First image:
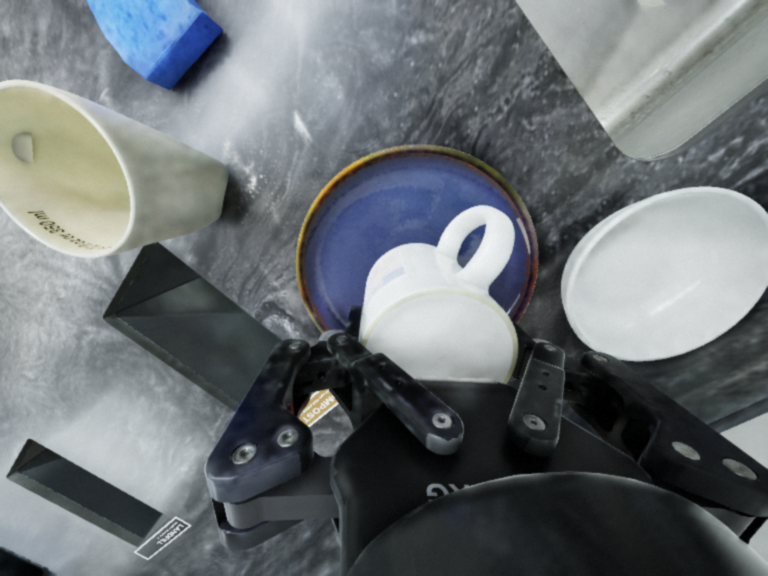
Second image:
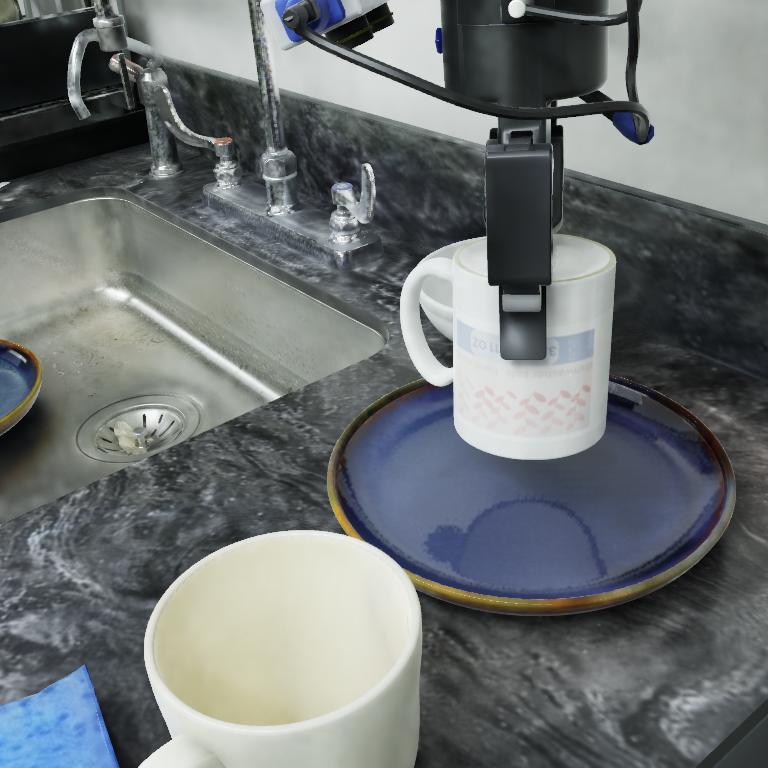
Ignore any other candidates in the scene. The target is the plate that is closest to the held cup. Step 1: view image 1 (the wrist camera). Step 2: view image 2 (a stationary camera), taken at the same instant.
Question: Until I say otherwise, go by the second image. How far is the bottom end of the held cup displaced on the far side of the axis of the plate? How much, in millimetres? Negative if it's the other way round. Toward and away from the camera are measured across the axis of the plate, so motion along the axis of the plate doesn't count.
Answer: 1.3

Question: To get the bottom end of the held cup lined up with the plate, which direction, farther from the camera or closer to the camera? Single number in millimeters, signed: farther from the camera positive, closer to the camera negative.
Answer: -1.3

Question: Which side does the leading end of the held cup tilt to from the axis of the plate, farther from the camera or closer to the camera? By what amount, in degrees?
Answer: closer, 6°

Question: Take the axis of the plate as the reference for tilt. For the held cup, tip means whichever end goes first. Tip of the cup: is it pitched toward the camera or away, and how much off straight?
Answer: Toward, 6°
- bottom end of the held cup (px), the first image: (414, 290)
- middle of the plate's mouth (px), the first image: (412, 279)
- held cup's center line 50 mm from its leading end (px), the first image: (423, 319)
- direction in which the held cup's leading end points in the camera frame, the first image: [-0.02, -0.37, 0.93]
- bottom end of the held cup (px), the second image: (528, 423)
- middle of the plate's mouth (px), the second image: (525, 461)
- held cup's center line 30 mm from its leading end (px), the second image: (530, 373)
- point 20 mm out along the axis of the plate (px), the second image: (526, 431)
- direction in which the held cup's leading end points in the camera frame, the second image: [0.04, 0.90, 0.43]
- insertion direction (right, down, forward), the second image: [0.07, 0.85, 0.52]
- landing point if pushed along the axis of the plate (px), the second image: (528, 460)
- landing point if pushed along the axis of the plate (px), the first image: (413, 280)

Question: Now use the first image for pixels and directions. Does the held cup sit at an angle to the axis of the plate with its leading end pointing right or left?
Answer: left

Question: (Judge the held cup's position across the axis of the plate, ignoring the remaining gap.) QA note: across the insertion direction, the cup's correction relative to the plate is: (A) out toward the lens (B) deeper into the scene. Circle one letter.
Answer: A

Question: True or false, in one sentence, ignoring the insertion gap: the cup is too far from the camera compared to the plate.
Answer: True, it is too far from the camera.
